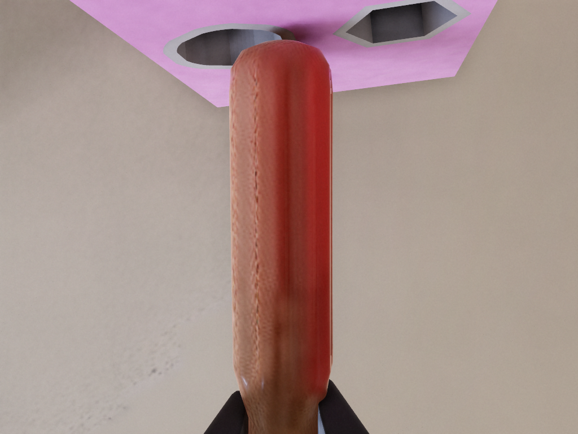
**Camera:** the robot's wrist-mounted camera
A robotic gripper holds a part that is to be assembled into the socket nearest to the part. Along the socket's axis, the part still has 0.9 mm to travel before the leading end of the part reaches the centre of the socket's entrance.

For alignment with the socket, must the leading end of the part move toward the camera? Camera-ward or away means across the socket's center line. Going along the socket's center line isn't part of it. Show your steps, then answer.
Leading end at [281, 42], socket at [231, 49]
Gap along the axis ≈ 0.9 mm
Pushed straight in, it lands at [280, 37]
Its miss has a component of 7.7 px toward the camera
Scale that way ≈ 1.95 px/mm
Offset = 7.7 / 1.95 = 3.9 mm
=> No
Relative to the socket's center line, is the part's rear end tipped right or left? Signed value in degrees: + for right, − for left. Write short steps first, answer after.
Leading end at [281, 42]
50 mm back along its center line: [283, 326]
If it were straight, that would be at [308, 332]
The difference has a component of 23.9 px left
At about 5.71 px/mm, that's 23.9 / 5.71 = 4.2 mm
Its rear end leans asin(4.2 / 50) = 5° that way, so its leading end points right
=> -5
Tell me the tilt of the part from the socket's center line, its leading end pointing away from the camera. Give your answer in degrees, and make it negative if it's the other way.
-6
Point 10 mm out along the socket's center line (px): [236, 104]
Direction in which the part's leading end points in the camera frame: [-0.01, -1.00, -0.07]
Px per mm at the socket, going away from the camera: 1.9
